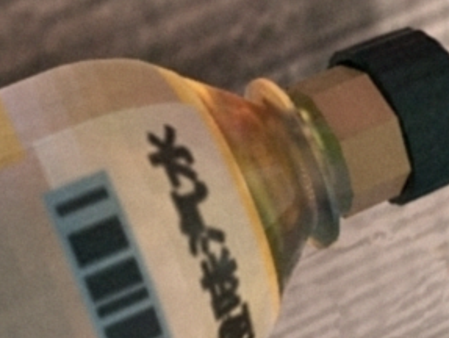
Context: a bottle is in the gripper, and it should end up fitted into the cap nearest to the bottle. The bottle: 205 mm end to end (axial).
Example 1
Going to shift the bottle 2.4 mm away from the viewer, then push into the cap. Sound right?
Yes. It's already straight, so go ahead.

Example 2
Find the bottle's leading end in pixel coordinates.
(369, 129)

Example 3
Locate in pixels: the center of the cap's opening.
(367, 127)

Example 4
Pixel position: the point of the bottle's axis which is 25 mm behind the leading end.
(250, 180)

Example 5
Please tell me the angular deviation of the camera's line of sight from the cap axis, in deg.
68°

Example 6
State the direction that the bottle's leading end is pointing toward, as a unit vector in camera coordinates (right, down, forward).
[0.91, -0.36, 0.21]

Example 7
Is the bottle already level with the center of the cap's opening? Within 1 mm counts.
yes

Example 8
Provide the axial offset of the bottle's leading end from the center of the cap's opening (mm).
0.8 mm

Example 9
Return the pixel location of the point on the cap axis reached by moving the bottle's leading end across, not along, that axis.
(364, 129)
